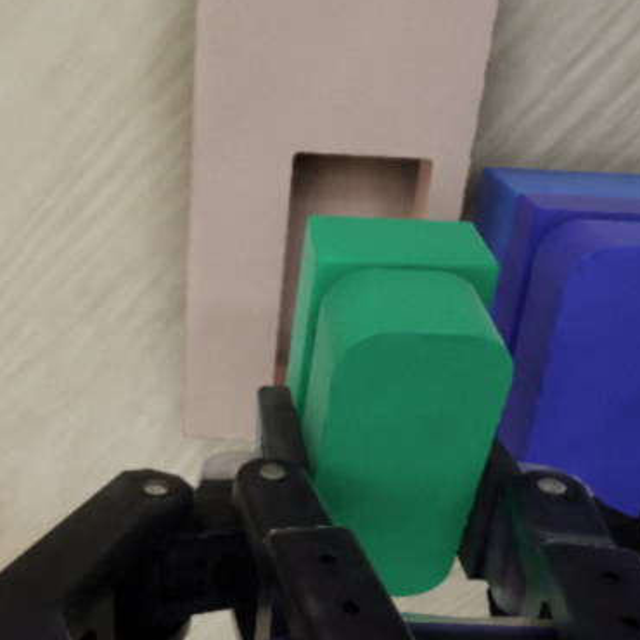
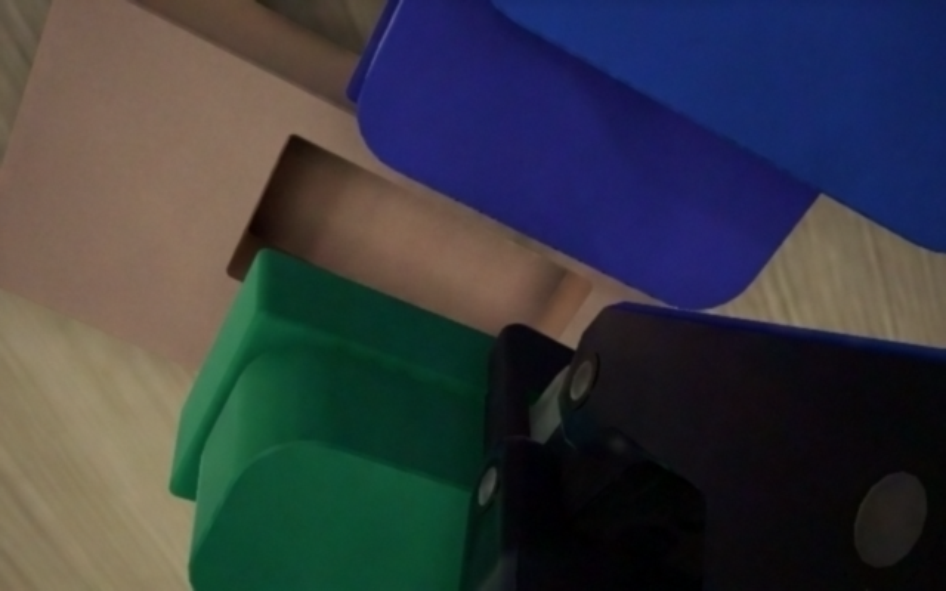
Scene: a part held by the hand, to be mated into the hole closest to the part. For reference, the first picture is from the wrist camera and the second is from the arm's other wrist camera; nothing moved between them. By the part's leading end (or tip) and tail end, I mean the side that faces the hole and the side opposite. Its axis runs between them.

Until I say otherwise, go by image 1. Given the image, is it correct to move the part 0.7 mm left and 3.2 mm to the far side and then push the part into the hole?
Not yet. That move goes the wrong way. Tilt the part's tail end 10.9° to the near side, pivoting on its leading end. Shift the part 0.7 mm left and 3.2 mm to the near side. Then guide it straight in.
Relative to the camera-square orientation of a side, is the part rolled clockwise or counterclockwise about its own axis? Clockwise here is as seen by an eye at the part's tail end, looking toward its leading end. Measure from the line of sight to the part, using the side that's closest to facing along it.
clockwise
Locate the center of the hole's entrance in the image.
(347, 284)
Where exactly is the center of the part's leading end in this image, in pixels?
(364, 356)
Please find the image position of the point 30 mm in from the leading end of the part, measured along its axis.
(387, 447)
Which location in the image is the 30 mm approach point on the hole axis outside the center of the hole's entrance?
(355, 326)
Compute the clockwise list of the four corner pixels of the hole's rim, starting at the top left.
(292, 151), (434, 159), (395, 402), (272, 392)
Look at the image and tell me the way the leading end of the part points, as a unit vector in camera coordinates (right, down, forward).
[0.05, -0.57, 0.82]
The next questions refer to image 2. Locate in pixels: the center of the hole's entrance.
(410, 279)
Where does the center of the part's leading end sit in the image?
(410, 400)
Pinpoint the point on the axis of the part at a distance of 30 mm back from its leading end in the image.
(436, 534)
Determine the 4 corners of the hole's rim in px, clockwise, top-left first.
(289, 131), (597, 283), (512, 405), (223, 274)
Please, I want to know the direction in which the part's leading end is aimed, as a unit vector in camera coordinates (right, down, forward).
[-0.17, -0.49, 0.86]
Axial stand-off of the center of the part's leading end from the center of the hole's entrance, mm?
40.1 mm
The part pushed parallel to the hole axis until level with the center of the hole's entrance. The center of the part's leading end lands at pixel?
(426, 279)
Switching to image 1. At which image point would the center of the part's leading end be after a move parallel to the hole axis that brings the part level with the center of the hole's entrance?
(352, 295)
